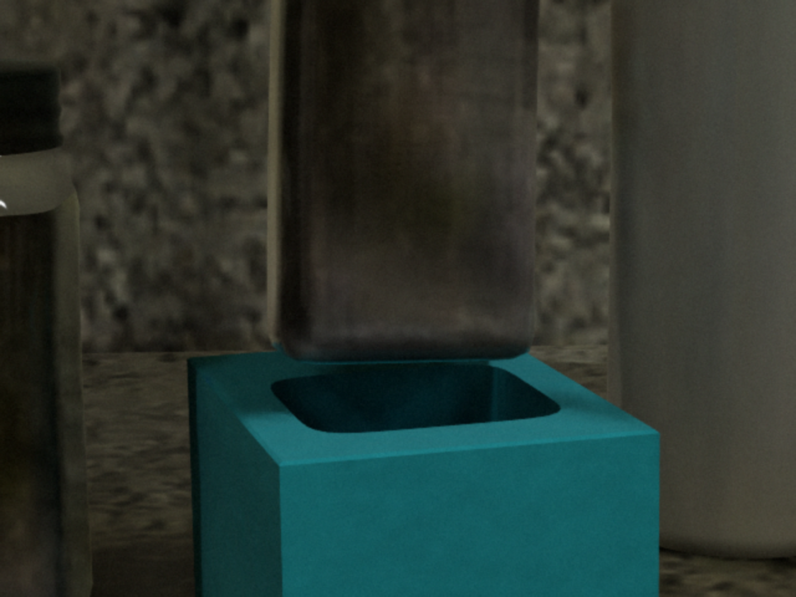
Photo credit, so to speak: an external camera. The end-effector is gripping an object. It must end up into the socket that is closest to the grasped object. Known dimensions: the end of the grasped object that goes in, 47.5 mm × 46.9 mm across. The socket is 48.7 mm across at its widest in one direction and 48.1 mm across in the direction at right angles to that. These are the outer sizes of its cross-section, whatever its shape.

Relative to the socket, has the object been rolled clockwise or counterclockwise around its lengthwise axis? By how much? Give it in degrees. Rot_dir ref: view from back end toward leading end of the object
Clockwise, 6°
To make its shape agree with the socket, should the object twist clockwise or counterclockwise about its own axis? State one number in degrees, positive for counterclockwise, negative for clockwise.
6
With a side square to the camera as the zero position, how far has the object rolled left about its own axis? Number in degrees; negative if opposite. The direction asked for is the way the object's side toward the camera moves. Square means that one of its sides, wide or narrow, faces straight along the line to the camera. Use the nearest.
-9
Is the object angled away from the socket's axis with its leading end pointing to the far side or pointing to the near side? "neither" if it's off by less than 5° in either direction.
Near side
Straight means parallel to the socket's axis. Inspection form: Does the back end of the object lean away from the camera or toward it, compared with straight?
The back end leans 7° away from the camera.
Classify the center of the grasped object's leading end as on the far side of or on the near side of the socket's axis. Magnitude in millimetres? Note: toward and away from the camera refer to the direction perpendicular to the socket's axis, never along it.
Far side, 0.4 mm
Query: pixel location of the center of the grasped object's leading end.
[396, 353]
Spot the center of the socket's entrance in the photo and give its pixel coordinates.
[411, 396]
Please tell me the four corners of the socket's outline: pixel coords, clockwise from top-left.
[258, 379], [494, 361], [577, 415], [315, 436]
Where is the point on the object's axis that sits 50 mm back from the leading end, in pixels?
[394, 86]
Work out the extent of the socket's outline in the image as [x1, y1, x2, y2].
[258, 361, 577, 436]
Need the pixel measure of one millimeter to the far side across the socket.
1.2
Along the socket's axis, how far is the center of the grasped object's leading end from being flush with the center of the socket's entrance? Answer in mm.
8.2 mm
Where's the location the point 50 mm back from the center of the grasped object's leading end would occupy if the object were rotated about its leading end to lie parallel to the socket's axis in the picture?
[392, 87]
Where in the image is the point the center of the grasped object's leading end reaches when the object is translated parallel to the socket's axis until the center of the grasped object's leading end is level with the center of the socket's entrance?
[397, 396]
